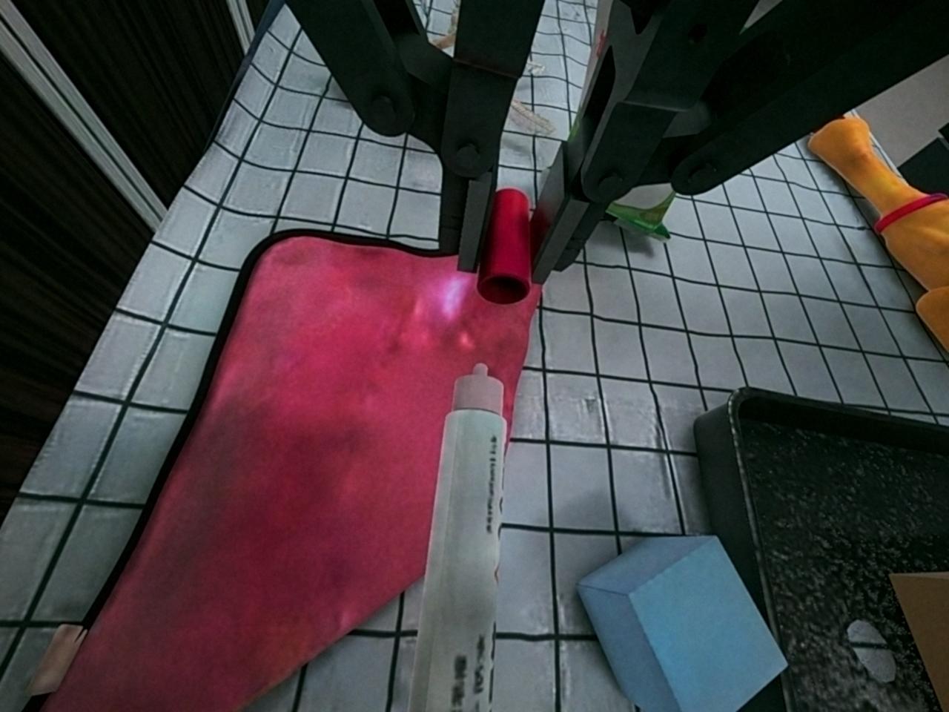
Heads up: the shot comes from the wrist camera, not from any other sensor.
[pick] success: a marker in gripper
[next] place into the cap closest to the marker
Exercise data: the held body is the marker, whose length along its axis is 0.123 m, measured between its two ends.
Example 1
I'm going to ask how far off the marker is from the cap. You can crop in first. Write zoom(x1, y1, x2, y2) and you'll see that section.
zoom(290, 140, 690, 540)
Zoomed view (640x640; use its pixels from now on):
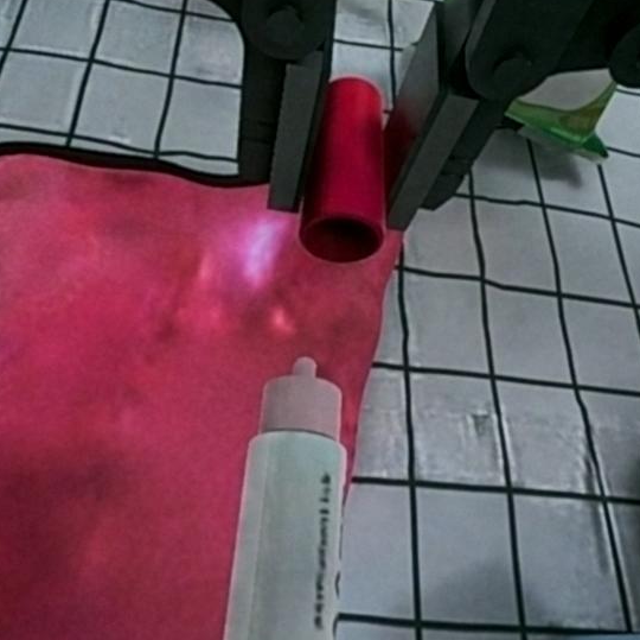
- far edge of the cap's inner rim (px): (339, 261)
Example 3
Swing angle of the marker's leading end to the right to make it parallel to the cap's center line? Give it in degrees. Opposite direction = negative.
-0.4
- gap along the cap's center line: 25.7 mm
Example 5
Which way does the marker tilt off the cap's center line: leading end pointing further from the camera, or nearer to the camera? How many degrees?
1.2° further
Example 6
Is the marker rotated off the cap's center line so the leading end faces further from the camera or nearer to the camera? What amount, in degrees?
1.2° further
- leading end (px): (305, 358)
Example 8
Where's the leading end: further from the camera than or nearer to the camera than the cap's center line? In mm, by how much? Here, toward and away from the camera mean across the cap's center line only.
2.1 mm nearer
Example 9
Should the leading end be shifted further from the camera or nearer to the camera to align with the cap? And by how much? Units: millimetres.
2.1 mm further
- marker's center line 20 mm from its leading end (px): (295, 476)
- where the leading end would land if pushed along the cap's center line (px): (316, 232)
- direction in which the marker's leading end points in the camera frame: [0.09, -0.89, 0.45]
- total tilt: 1.2°
